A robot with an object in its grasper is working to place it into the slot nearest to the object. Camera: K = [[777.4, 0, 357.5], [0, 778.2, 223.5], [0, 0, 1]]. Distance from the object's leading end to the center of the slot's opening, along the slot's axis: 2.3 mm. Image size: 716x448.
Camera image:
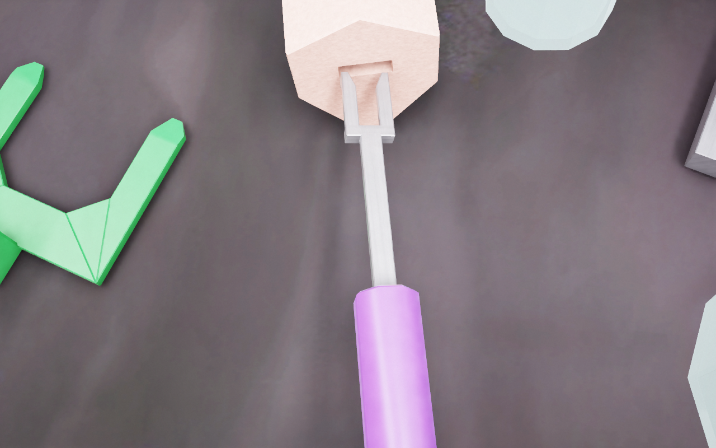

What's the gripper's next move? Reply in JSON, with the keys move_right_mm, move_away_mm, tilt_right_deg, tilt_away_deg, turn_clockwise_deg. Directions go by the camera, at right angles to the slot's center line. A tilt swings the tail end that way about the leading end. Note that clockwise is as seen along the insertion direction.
{"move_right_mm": 0.7, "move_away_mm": 0.3, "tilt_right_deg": 1, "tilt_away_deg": 5, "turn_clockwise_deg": -12}

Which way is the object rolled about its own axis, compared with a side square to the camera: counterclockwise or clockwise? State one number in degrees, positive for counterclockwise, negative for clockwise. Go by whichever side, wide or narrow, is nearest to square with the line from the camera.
-11
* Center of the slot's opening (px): (365, 69)
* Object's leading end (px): (363, 75)
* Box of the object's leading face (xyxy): [339, 70, 388, 80]
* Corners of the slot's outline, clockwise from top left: (337, 66), (392, 60), (393, 71), (339, 78)
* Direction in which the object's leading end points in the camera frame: [-0.08, -0.90, 0.42]
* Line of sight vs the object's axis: 54°
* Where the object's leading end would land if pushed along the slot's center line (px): (363, 69)
